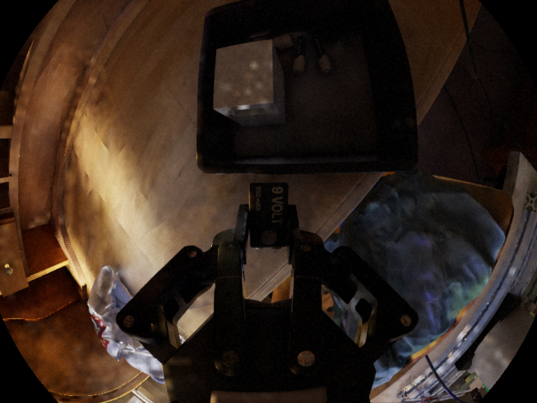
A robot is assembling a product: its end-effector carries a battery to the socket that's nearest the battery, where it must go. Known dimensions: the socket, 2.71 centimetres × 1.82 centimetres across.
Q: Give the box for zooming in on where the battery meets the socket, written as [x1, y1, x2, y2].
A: [180, 70, 380, 270]
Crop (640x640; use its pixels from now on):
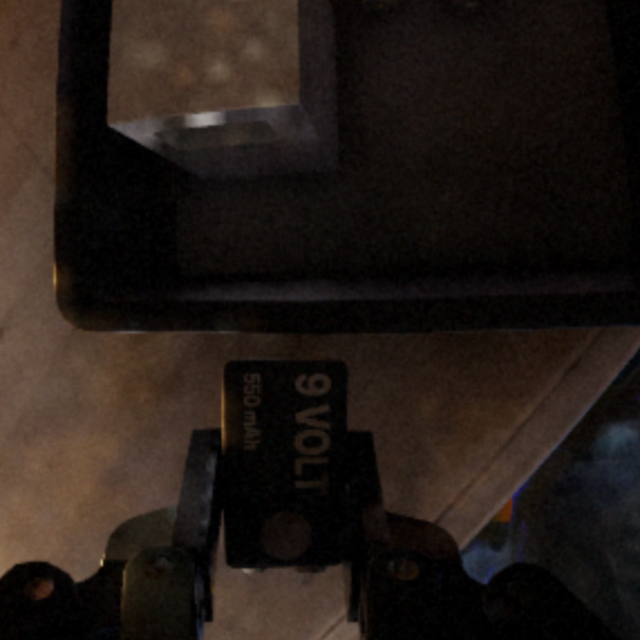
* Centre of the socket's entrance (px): [218, 136]
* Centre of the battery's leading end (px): [283, 358]
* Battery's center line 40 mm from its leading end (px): [281, 536]
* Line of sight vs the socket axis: 74°
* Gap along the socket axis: 52.5 mm
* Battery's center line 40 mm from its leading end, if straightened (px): [285, 535]
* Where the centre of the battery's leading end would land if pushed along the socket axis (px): [280, 121]
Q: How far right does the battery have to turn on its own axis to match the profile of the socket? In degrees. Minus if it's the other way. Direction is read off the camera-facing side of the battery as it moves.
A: -18
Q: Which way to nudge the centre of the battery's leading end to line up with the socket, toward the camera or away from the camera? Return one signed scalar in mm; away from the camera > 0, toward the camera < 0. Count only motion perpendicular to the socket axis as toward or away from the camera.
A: +11.2
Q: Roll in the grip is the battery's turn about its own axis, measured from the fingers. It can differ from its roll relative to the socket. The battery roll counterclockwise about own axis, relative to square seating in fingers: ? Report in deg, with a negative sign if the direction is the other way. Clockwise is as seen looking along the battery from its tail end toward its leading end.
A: -6
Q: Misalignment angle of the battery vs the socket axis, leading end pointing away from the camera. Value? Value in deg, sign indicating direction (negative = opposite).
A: +1
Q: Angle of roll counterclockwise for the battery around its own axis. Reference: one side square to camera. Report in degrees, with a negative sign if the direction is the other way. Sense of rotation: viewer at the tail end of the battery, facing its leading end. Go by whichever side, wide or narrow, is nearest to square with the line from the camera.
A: -6
